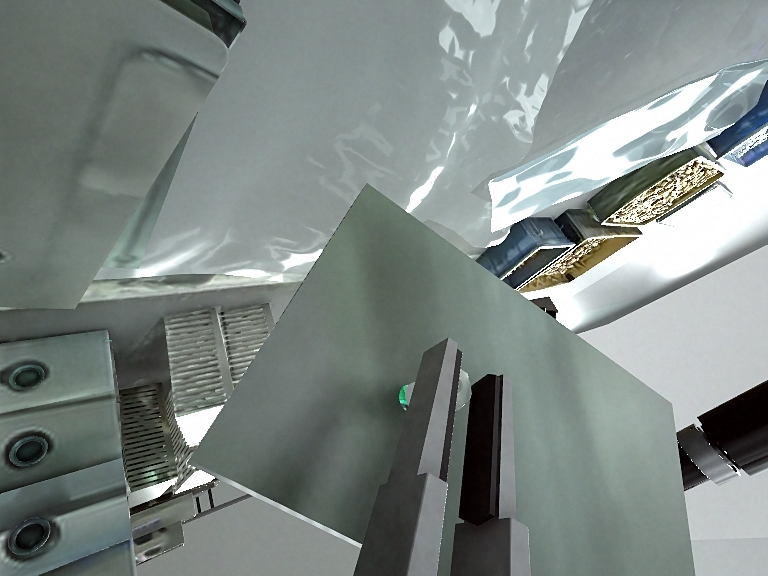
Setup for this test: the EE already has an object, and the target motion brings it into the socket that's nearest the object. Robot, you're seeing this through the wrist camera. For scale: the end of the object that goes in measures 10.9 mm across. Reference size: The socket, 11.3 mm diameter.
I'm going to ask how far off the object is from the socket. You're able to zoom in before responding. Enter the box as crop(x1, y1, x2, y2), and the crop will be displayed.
crop(360, 360, 460, 460)
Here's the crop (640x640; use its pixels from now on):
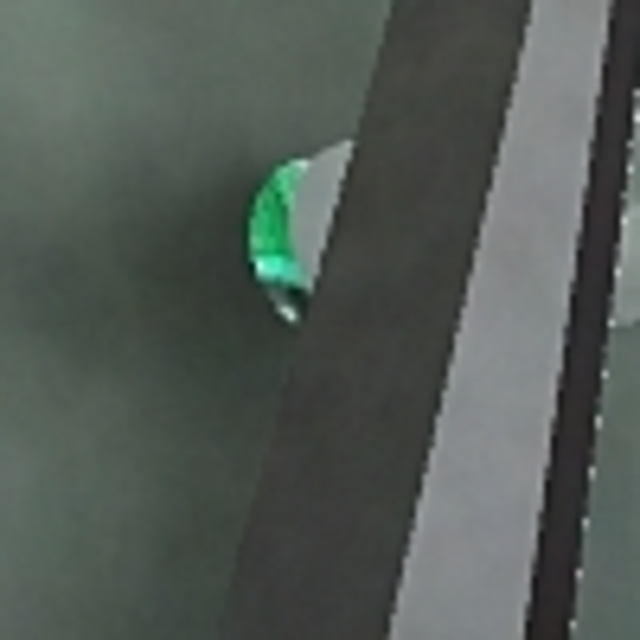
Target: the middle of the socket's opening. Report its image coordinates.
(327, 246)
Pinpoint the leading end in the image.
(355, 234)
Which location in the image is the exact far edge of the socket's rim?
(394, 221)
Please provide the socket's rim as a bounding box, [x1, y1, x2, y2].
[250, 157, 401, 339]
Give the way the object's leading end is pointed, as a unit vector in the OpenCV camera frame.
[-0.52, 0.38, 0.77]
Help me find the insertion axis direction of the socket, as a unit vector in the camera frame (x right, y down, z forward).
[-0.48, 0.42, 0.77]
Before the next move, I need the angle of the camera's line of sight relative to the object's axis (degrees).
37
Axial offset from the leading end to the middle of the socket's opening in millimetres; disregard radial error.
3 mm
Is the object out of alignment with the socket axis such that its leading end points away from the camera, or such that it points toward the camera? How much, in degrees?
2 degrees toward
